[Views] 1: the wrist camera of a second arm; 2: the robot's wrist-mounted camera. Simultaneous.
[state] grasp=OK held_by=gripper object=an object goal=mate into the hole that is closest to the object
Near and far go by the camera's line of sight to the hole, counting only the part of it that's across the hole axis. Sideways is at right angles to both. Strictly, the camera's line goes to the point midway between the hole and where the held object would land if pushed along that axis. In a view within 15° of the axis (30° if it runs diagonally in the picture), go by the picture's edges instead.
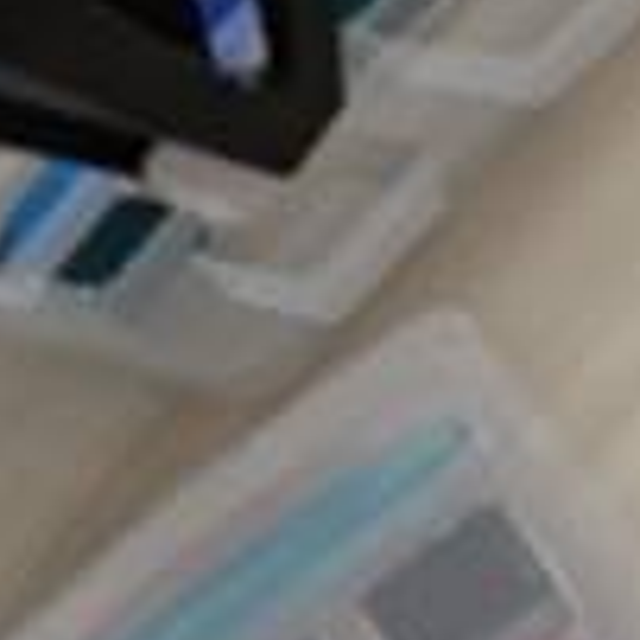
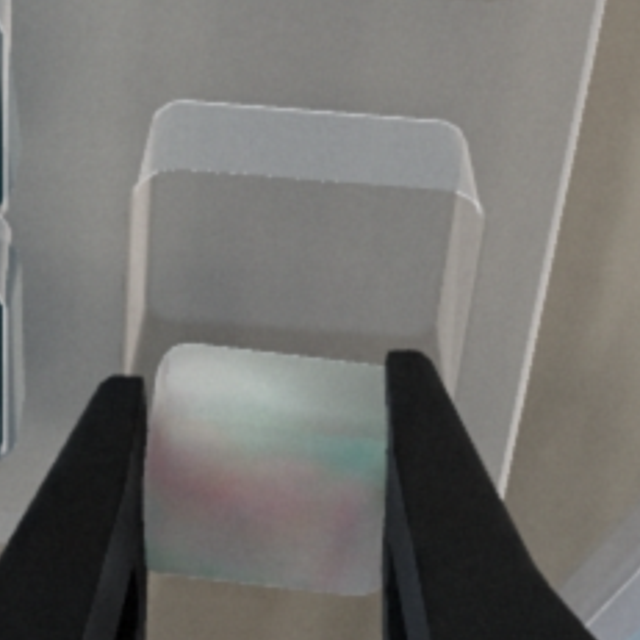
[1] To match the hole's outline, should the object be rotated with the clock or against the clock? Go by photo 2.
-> against

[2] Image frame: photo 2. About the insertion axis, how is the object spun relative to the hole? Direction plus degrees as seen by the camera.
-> CW 4°

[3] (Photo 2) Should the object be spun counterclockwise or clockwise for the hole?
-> Counterclockwise

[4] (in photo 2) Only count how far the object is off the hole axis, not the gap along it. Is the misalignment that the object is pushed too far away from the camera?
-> Yes

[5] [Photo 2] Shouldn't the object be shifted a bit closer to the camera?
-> Yes

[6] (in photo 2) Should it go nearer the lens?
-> Yes

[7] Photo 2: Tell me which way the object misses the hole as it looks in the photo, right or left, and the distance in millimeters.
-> Left, 2 millimeters
